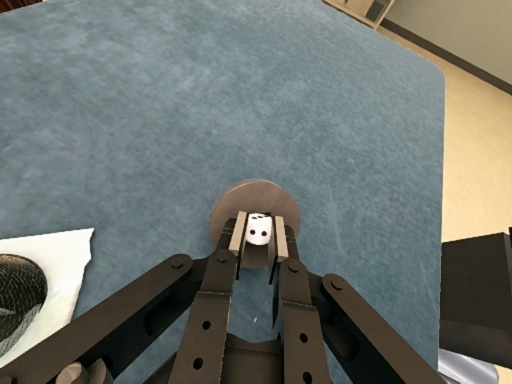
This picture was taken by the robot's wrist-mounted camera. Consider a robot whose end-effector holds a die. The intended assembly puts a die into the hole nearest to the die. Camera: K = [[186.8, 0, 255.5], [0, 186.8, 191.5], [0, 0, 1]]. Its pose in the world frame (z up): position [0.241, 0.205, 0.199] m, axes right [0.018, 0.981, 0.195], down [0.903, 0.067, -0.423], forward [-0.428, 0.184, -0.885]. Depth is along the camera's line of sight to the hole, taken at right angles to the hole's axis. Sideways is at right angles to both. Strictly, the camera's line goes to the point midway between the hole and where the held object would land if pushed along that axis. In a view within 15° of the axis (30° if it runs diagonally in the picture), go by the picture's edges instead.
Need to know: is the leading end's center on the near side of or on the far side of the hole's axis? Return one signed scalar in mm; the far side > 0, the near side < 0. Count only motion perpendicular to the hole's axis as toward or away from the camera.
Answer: -3
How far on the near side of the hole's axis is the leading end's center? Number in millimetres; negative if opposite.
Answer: 3
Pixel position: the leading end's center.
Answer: (258, 224)
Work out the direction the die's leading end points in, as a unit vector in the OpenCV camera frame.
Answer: [0.04, -0.16, 0.99]
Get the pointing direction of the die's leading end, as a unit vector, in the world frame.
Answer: [-0.57, 0.21, -0.80]
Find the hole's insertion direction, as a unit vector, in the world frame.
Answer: [-0.63, -0.04, -0.78]
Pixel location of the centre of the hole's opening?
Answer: (257, 227)
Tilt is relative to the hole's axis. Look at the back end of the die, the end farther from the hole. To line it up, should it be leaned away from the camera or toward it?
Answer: Away
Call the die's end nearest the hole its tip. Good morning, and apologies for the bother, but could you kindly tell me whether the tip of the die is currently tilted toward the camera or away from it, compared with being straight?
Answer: Away
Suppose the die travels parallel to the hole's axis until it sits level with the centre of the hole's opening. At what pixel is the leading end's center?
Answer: (257, 222)
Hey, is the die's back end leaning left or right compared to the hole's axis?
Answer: Left
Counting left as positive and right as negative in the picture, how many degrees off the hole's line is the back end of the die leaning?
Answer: 10°
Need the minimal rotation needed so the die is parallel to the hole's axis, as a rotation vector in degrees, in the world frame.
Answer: [-11, 3, 9]
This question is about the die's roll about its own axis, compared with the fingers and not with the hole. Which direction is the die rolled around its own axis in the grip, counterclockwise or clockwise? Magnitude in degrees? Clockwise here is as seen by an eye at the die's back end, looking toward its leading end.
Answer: 0°
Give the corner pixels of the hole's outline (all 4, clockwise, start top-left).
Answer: (241, 215), (271, 212), (271, 239), (243, 243)
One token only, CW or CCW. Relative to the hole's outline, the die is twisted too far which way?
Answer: CW
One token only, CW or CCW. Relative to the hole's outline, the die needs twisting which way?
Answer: CCW
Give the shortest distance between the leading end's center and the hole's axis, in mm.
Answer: 4 mm
